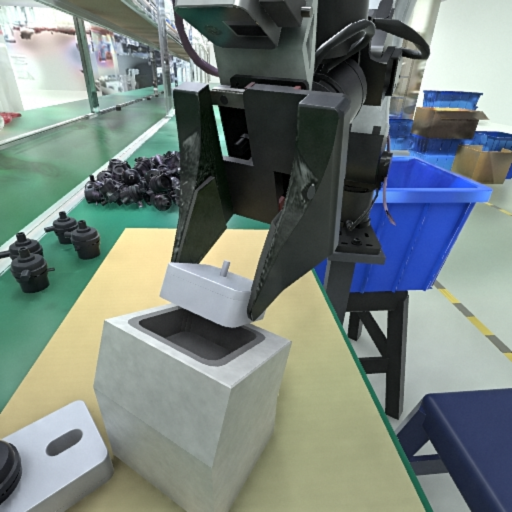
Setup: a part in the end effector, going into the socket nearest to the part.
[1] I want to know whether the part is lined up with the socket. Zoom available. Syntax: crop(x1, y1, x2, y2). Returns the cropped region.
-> crop(70, 180, 280, 390)
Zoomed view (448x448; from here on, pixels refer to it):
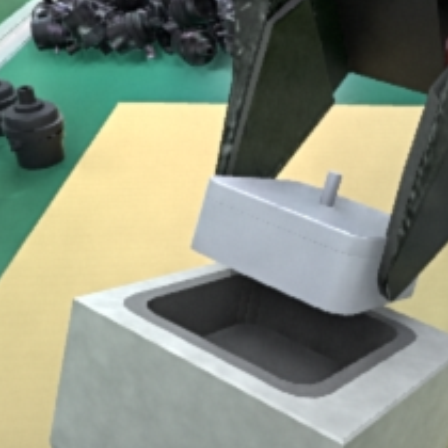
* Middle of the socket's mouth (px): (278, 318)
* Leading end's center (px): (306, 271)
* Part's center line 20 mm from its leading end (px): (325, 208)
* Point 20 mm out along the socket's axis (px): (293, 251)
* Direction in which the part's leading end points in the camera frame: [-0.28, 0.96, 0.07]
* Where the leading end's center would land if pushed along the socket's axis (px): (300, 300)

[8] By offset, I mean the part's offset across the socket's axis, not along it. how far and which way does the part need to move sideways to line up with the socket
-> 5 mm left

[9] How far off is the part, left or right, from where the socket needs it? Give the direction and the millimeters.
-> 5 mm right

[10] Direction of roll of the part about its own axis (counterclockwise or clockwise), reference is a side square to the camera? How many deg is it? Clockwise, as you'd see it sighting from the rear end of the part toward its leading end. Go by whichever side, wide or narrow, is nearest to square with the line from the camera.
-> 29 degrees clockwise

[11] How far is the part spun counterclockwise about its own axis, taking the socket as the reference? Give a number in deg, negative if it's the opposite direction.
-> 1

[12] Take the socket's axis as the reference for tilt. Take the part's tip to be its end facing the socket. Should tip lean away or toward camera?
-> away

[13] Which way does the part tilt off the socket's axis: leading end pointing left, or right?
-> Left

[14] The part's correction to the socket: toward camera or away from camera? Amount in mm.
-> Toward camera, 16 mm.
